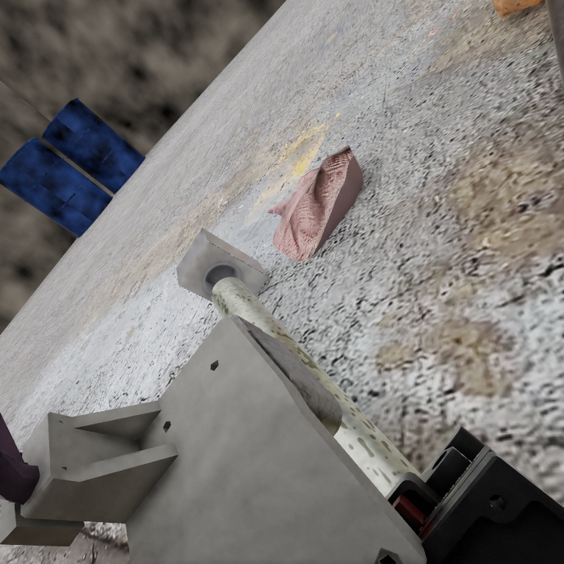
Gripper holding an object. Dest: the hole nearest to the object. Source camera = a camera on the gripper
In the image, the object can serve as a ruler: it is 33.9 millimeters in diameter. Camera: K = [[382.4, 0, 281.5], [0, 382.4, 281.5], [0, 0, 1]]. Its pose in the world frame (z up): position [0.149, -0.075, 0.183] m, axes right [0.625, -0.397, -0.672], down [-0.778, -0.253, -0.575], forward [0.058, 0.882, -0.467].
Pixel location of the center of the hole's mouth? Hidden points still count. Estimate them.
(222, 281)

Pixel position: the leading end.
(228, 293)

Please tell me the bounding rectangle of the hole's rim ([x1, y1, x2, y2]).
[205, 264, 239, 296]

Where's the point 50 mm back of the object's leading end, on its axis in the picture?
(245, 315)

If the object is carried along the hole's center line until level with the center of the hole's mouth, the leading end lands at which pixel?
(224, 283)

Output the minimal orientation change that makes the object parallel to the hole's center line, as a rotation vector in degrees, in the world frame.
[-3, 1, -6]

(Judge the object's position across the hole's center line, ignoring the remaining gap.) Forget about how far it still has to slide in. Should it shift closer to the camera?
Yes

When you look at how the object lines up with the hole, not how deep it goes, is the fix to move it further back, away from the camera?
No

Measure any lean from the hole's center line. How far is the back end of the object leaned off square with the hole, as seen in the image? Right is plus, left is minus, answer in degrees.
7°

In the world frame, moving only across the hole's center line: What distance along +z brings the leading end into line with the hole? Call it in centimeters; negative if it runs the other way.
0.33
